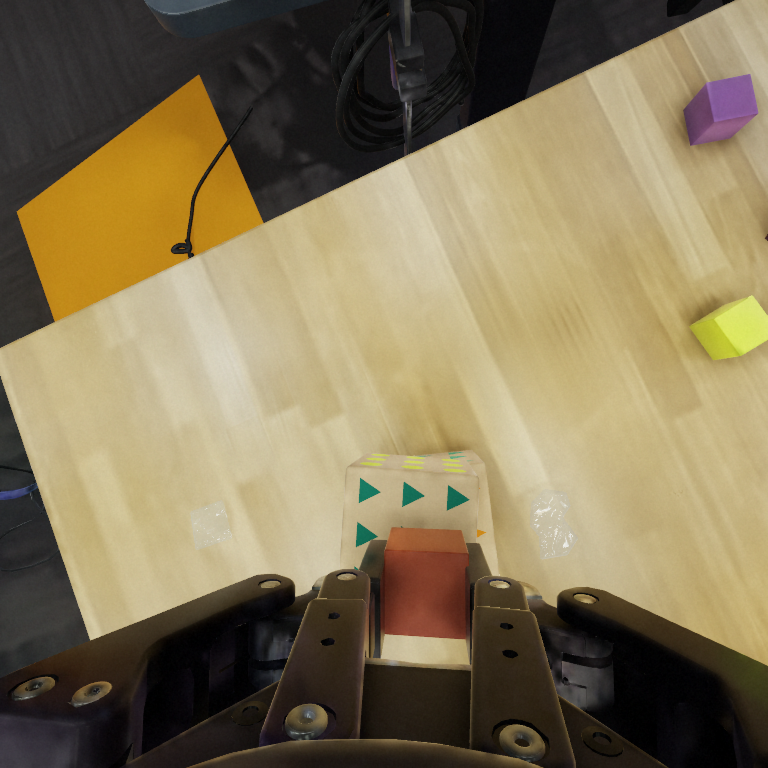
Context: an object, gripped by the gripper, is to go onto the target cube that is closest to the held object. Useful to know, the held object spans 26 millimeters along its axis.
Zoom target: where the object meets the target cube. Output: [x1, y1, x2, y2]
[260, 410, 580, 730]
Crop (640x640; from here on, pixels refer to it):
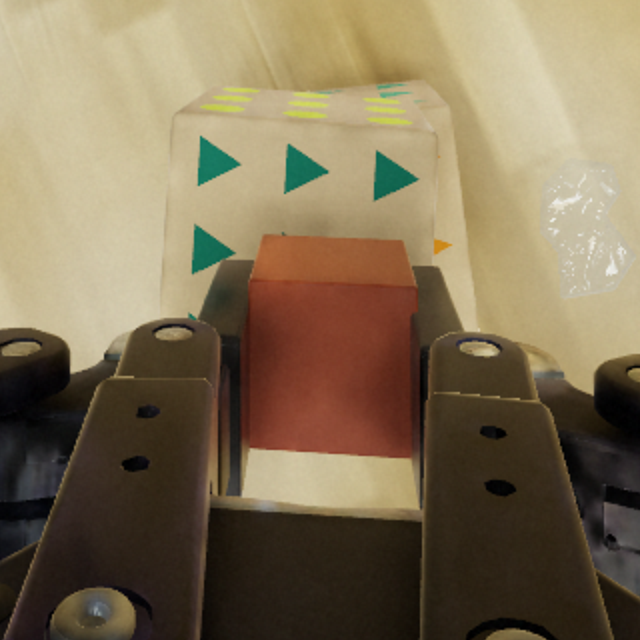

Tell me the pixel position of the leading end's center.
(331, 307)

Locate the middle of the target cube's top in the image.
(295, 259)

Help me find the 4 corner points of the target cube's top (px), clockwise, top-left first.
(171, 113), (439, 134), (424, 412), (153, 381)

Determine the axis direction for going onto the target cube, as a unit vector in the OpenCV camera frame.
[0.10, 0.05, 0.99]

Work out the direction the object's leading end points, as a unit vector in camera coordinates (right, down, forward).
[0.10, 0.05, 0.99]

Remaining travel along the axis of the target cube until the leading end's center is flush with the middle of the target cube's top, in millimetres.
17 mm

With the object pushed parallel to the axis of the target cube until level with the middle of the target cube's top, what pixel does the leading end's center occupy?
(332, 277)

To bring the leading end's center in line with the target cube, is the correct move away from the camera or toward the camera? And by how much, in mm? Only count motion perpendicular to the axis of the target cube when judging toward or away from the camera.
2 mm toward

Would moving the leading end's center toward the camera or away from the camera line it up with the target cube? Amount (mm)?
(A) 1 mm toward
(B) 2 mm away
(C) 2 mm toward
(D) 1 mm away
C

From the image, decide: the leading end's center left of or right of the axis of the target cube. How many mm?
8 mm right

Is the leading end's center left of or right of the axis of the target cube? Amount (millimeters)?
8 mm right

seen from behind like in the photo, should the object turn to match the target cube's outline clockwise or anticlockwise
clockwise

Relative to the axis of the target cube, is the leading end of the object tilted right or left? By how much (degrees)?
1 deg left

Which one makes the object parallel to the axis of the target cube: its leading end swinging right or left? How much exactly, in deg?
1 deg right

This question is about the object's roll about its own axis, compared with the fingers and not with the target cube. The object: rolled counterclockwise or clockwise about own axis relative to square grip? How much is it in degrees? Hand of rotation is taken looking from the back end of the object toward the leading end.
0 deg
